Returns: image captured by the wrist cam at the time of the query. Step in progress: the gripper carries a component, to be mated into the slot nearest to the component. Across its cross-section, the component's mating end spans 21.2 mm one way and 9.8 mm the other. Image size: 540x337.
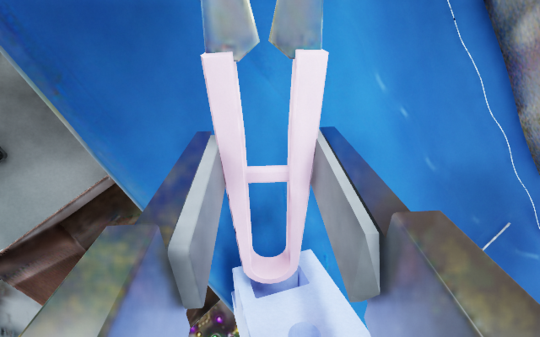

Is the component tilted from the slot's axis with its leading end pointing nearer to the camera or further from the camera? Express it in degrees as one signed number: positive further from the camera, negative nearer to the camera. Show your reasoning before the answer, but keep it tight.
If it were straight, the component would be seen about 46° from end-on
It's seen about 38° from end-on
Its tail end leans 46 - 38 = 8° nearer to the camera, so its leading end points further from the camera
So: 8
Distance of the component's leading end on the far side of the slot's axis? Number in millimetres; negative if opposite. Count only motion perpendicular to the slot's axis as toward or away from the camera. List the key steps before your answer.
Leading end at (270, 273), slot at (278, 280)
Gap along the axis ≈ 7.9 mm
Pushed straight in, it lands at (270, 288)
Its miss has a component of 8.0 px nearer to the camera
Scale that way ≈ 2.0 px/mm
Offset = 8.0 / 2.0 = 4.0 mm
So: -4.0
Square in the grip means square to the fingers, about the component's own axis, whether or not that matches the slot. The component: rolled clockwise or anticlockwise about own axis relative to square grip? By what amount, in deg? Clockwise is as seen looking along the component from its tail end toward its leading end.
1° clockwise
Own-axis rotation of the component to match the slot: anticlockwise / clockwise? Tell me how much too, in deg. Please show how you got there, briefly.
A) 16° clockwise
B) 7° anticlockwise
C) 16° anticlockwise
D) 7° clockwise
Across its leading end, its midline runs from (256, 273) to (283, 272)
Matched to the slot, that would run from (257, 276) to (282, 269)
So it's rolled about 16° clockwise
So: C
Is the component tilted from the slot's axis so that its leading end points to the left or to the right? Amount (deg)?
1° left
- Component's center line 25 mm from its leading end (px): (268, 222)
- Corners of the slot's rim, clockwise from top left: (248, 277), (299, 264), (310, 283), (255, 298)
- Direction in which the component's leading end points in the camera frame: [0.02, 0.87, 0.50]
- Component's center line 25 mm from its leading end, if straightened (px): (268, 216)
